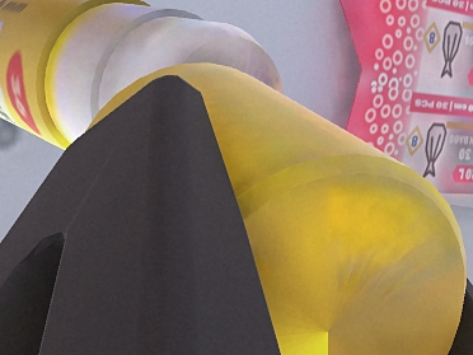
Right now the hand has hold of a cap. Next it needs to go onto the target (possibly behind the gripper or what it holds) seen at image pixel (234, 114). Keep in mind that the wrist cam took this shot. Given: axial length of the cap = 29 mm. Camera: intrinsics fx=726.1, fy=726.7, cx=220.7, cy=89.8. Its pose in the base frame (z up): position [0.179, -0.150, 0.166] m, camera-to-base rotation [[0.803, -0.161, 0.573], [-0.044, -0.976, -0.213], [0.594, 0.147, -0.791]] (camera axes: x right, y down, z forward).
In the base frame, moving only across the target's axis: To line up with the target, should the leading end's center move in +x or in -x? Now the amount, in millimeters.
+x, 9.1 mm
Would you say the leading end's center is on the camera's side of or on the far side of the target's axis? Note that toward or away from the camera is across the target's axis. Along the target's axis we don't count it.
Camera's side
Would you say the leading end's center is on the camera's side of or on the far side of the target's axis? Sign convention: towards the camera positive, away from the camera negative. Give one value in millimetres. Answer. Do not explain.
5.8
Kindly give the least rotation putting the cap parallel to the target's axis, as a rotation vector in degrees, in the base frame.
[-4, 15, 0]
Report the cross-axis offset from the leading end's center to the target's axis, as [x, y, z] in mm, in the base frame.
[9.1, 4.9, 0.0]
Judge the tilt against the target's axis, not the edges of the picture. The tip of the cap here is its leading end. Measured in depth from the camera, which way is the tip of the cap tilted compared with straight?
Away from the camera
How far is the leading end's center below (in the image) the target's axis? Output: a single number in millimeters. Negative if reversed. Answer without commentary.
8.6
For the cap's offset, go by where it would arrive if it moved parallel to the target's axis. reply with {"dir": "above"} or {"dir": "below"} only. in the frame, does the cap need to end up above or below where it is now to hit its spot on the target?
{"dir": "above"}
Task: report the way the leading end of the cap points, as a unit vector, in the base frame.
[0.25, 0.07, -0.97]
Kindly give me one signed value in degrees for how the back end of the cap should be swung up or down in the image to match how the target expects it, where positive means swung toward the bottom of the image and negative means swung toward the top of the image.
-11°
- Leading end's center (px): (189, 181)
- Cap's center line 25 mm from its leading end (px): (301, 302)
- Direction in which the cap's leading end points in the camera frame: [-0.37, -0.25, 0.89]
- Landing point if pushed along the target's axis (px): (170, 172)
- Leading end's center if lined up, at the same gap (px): (255, 120)
